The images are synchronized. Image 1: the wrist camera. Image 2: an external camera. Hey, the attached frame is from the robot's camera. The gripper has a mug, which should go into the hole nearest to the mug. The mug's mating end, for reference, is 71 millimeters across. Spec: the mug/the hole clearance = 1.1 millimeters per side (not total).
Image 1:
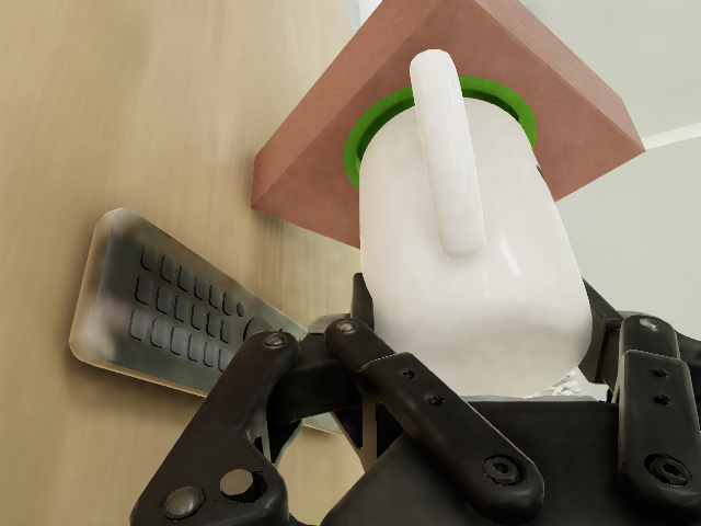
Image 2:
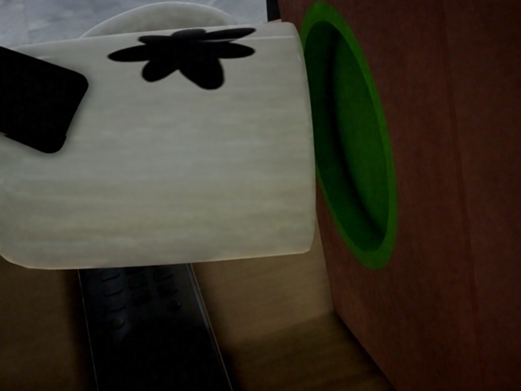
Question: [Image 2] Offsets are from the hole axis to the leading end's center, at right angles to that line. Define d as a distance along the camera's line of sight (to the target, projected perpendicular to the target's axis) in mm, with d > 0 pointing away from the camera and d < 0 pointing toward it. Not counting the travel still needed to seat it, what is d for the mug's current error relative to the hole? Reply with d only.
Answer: 1.4
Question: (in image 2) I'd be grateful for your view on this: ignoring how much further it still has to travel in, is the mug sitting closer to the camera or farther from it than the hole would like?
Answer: farther
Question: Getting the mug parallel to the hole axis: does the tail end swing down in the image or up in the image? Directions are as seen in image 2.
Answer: Down
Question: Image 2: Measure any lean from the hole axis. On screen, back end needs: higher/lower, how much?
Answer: Lower, 9°
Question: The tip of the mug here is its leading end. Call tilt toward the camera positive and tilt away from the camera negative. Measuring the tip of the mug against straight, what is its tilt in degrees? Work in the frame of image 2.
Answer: +7°
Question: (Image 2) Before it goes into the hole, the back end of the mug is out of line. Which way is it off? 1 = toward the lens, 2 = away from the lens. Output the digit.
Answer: 2
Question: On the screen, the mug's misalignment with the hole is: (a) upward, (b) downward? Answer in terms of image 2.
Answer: (a) upward
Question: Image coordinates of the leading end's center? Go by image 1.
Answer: [442, 172]
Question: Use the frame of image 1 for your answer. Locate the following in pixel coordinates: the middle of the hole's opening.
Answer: [437, 156]
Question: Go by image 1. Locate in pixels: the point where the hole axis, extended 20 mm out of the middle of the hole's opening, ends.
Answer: [443, 191]
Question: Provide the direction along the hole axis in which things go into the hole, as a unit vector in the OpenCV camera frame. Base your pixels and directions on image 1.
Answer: [-0.03, -0.86, 0.50]
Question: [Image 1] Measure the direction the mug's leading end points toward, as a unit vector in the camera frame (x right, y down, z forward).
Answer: [0.00, -0.75, 0.66]
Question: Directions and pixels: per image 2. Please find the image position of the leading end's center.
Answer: [299, 139]
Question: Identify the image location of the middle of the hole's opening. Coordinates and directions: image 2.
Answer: [340, 139]
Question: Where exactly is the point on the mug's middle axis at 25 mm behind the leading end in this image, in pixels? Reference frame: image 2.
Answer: [219, 145]
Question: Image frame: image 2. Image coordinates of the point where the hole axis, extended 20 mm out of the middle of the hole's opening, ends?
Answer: [279, 153]
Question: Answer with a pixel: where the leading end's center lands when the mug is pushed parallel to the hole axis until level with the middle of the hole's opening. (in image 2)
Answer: [336, 130]
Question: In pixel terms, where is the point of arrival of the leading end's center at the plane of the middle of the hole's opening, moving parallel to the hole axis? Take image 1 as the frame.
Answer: [439, 150]
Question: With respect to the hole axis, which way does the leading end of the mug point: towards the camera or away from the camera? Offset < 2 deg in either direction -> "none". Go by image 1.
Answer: Away
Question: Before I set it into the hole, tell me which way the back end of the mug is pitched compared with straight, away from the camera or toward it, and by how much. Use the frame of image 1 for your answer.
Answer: Toward the camera by 11°
